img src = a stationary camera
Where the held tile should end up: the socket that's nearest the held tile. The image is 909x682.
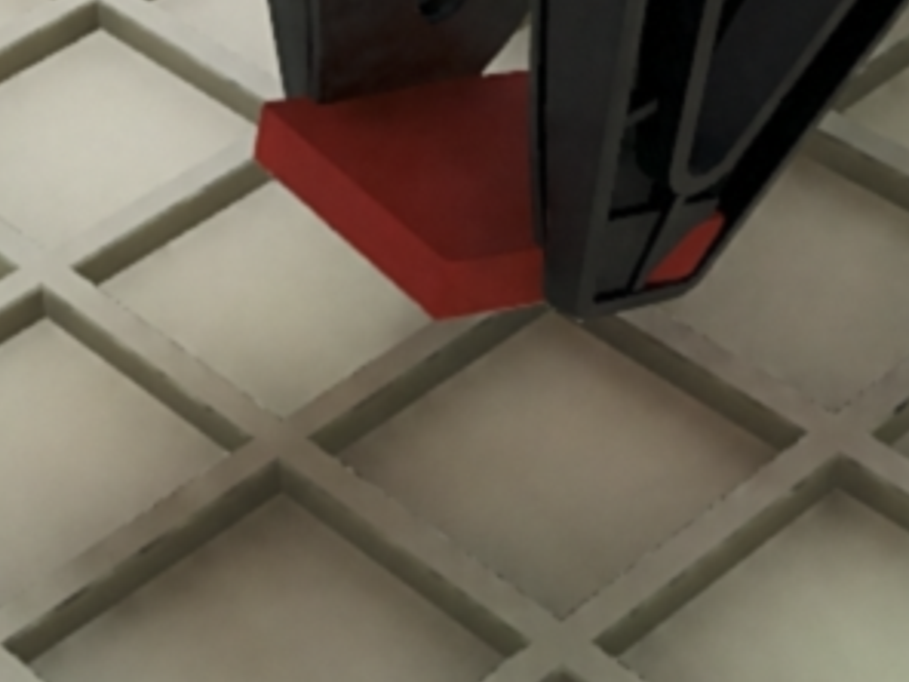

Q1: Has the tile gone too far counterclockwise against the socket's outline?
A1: No
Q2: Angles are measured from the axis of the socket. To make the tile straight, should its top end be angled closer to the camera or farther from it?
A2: It should be angled closer to the camera.
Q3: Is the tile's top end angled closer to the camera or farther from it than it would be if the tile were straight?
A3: It's angled farther from the camera.
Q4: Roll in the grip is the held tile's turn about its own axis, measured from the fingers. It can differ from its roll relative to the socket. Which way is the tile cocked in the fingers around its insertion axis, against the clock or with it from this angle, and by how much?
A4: With the clock, 9.8°
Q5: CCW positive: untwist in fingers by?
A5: +9.8°
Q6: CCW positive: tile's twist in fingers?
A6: -9.8°
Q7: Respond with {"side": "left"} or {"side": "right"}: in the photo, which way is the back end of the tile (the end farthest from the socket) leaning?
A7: {"side": "right"}
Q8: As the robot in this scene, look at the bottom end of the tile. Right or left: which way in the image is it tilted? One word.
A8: left
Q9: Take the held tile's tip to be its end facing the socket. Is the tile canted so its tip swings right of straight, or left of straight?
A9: Left
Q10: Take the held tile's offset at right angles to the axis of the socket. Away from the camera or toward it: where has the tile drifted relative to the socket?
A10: Away from it
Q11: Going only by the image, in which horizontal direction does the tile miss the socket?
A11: Leftward
